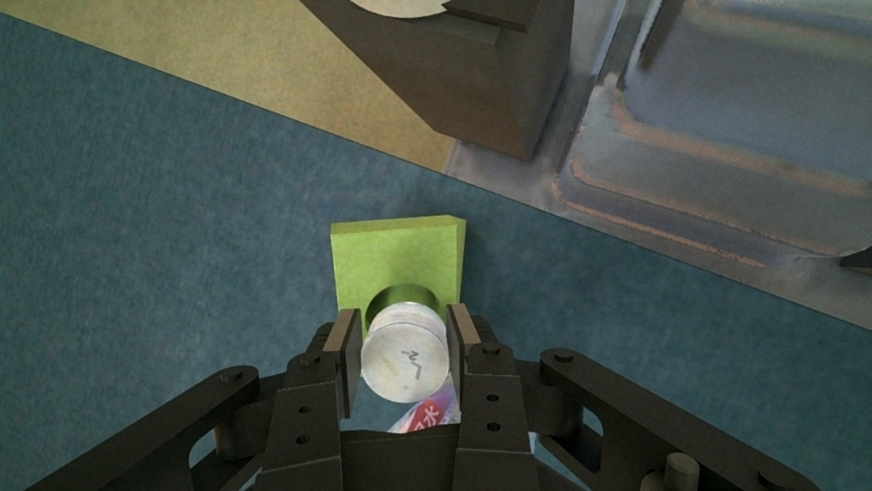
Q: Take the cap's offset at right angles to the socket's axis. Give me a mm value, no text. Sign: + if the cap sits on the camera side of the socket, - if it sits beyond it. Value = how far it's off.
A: -1.7

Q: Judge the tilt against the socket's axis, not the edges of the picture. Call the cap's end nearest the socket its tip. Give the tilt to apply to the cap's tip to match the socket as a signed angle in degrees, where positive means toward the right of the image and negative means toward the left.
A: -11°

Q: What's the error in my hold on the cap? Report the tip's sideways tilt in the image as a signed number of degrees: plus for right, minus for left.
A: 11°

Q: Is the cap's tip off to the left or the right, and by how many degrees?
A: The right, 11°

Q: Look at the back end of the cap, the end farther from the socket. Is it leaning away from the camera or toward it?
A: Toward it

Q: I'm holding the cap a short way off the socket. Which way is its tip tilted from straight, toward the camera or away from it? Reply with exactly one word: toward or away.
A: away
